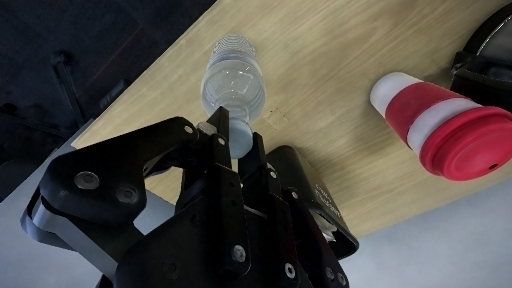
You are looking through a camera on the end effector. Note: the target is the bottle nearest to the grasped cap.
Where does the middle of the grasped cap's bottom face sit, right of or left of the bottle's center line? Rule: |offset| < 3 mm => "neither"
neither

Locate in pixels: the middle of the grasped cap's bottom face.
(232, 135)

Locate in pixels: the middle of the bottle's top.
(233, 116)

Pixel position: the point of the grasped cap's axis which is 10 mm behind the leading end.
(233, 142)

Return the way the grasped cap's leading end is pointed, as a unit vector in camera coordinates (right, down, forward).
[-0.13, -0.57, 0.81]

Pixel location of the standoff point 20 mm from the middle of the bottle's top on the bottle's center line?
(232, 130)

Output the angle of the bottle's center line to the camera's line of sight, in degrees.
30°

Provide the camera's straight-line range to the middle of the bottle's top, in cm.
17.8 cm

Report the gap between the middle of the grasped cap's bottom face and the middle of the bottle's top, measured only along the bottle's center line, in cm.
2.60 cm

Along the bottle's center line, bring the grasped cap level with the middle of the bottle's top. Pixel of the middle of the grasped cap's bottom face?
(233, 117)
